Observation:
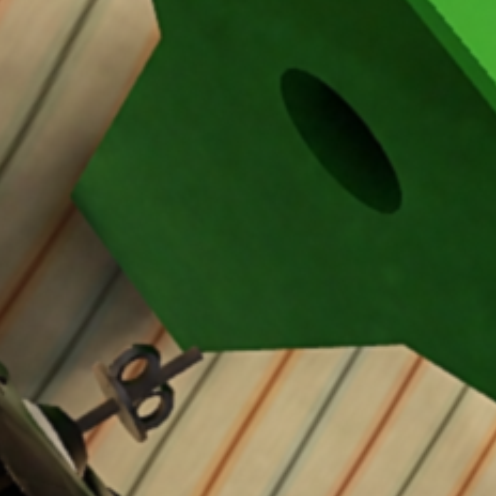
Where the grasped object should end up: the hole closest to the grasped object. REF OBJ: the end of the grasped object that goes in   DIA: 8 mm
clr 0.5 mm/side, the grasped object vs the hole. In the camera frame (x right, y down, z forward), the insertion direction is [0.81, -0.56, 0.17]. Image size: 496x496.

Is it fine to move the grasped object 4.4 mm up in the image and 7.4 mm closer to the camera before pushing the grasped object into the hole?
Not yet. Swing the grasped object's rear end 5° down in the image, pivoting on its leading end. Then make that move, and guide it straight in.
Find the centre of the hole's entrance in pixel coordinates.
(338,141)
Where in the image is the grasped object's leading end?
(201,350)
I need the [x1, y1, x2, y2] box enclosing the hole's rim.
[280, 68, 401, 213]
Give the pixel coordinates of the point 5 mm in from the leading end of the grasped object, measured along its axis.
(124,399)
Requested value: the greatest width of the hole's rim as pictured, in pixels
178 px
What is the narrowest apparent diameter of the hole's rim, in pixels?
60 px
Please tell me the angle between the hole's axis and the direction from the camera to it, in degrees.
70°
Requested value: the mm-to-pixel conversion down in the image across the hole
19.9
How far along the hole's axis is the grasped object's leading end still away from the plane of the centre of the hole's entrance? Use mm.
10.8 mm
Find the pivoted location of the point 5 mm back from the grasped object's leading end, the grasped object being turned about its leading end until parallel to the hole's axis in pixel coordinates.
(128,405)
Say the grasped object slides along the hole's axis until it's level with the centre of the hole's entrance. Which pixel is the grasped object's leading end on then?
(355,234)
